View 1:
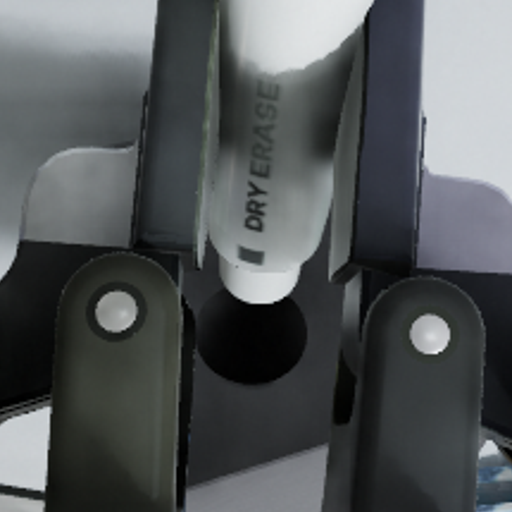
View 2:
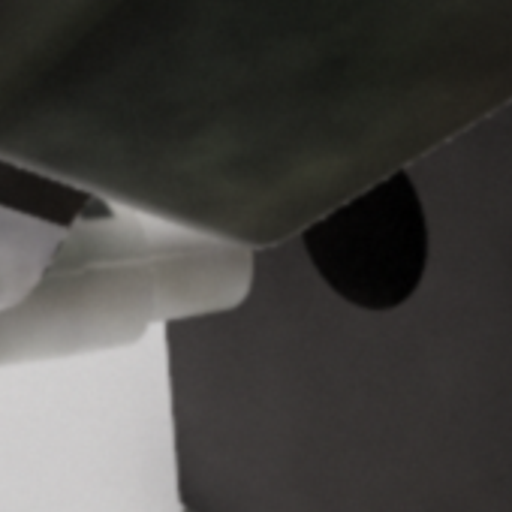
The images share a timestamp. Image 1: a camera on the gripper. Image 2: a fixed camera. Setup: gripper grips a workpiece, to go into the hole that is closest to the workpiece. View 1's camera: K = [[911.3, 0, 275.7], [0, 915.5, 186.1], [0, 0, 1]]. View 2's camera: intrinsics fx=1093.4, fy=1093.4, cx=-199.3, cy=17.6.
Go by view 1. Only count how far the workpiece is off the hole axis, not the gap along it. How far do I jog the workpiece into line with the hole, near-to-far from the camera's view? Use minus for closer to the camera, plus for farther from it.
-1.9 mm
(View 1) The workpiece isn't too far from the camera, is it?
Yes, it is.
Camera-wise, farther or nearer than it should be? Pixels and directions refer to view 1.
Farther
